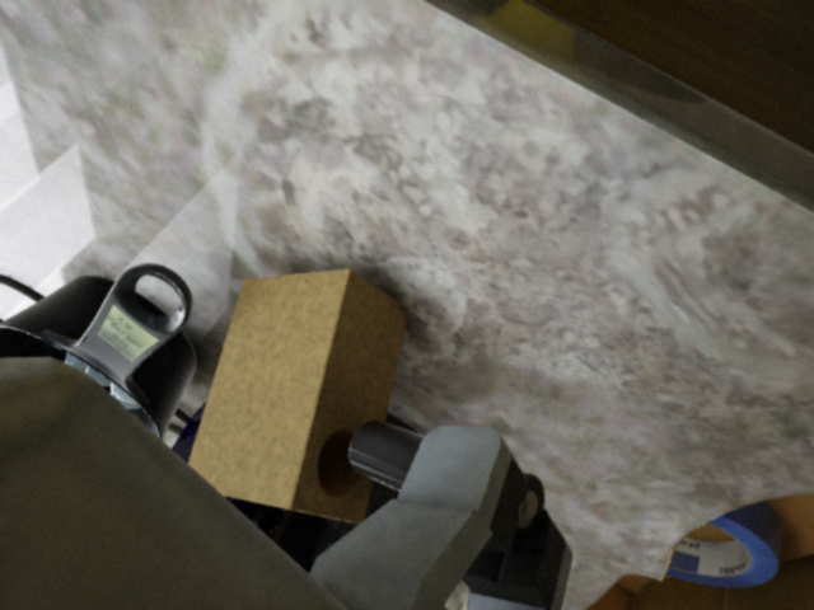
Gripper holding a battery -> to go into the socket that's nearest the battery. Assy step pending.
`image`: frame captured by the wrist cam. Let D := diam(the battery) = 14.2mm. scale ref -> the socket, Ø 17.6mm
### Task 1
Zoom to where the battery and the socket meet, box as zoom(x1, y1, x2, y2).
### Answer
zoom(270, 380, 440, 550)
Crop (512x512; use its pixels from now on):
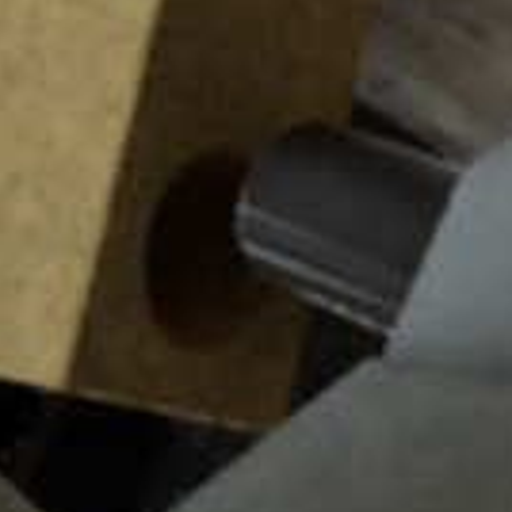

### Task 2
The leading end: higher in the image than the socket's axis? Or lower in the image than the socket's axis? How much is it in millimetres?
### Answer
5.2 mm higher

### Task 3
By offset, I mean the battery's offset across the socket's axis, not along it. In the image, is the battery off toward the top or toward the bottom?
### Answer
Top

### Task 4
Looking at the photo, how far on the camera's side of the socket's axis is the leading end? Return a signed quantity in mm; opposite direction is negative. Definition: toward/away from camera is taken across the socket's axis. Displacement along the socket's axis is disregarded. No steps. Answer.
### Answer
-0.5

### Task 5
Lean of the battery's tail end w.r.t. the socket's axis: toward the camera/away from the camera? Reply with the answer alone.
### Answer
Toward

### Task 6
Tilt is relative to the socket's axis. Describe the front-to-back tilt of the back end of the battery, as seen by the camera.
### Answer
Leaning toward the camera

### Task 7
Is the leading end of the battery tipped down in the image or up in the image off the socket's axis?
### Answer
Up

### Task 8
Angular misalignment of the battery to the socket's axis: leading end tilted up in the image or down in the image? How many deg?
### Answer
10 degrees up

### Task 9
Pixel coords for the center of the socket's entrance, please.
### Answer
(215, 250)

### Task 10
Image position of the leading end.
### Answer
(297, 199)

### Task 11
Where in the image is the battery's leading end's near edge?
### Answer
(236, 188)

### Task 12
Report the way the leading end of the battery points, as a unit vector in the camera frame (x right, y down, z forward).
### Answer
[-0.69, -0.10, 0.72]

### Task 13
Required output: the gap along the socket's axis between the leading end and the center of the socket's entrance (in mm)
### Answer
8.1

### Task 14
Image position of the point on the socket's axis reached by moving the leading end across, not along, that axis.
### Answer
(285, 260)

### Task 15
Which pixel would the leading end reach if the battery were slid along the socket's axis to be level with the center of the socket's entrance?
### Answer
(227, 190)
